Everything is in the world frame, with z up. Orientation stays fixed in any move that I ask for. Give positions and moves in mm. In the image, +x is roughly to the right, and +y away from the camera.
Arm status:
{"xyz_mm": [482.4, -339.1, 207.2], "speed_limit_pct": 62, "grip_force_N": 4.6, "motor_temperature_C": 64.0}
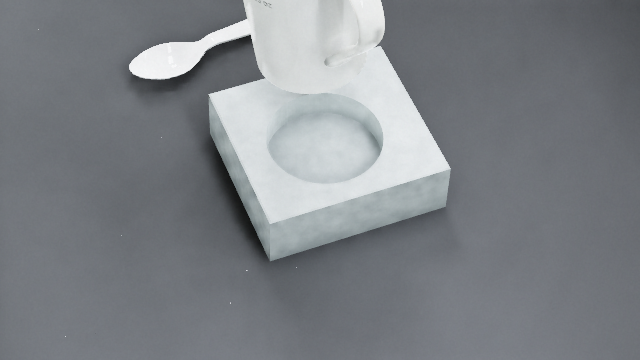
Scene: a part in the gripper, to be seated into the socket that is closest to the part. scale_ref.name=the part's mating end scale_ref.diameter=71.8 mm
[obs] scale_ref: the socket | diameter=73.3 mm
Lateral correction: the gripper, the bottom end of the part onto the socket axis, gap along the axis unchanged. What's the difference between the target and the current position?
[13.7, -35.6, 0.0]
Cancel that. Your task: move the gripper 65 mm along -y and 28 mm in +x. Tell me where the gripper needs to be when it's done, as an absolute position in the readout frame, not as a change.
[510.4, -404.1, 207.2]
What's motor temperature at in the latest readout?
64.0 C
